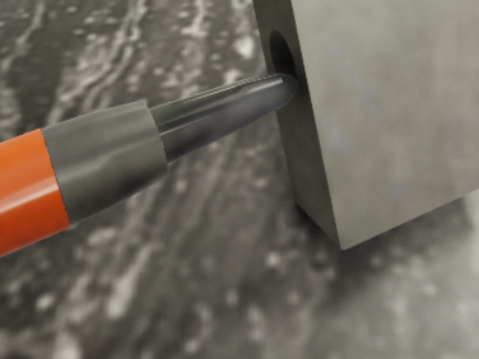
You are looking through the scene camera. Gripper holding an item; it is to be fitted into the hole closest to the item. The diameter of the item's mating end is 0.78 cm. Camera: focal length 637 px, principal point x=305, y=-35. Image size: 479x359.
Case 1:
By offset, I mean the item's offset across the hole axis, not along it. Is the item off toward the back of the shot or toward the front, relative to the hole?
Toward the front
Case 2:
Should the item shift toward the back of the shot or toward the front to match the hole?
Toward the back
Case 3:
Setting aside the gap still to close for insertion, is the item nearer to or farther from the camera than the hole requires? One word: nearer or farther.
nearer
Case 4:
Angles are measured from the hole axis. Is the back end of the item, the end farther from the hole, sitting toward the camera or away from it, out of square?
Toward the camera
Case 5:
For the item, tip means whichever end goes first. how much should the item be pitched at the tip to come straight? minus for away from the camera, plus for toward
+3°
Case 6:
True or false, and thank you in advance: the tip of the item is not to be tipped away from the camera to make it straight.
True
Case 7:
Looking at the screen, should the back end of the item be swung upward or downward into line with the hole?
upward
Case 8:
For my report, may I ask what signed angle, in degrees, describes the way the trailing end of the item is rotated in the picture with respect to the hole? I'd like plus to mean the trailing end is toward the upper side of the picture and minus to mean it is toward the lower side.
-3°
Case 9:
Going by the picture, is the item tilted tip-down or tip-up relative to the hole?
tip-up
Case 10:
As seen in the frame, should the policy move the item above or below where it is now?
Above
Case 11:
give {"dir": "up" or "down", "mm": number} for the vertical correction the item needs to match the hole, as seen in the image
{"dir": "up", "mm": 4}
